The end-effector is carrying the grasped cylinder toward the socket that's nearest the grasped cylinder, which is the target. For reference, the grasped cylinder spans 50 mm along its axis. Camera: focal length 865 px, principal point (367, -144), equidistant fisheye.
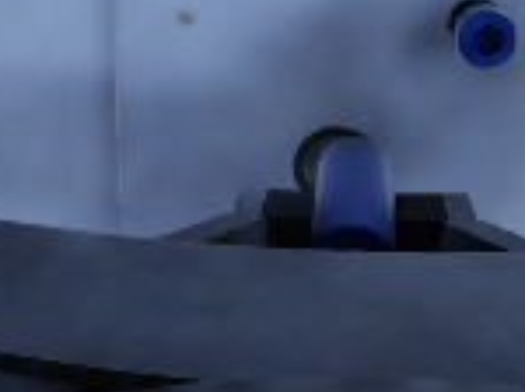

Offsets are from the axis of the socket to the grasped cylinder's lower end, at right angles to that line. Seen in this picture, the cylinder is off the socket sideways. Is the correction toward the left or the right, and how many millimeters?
Toward the left, 3.7 mm
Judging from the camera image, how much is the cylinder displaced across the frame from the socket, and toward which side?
3.7 mm toward the right
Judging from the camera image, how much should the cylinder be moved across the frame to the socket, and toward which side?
3.7 mm toward the left
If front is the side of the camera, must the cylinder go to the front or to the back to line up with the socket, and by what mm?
To the back, 3.8 mm.
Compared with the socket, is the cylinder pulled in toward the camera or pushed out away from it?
Pulled in
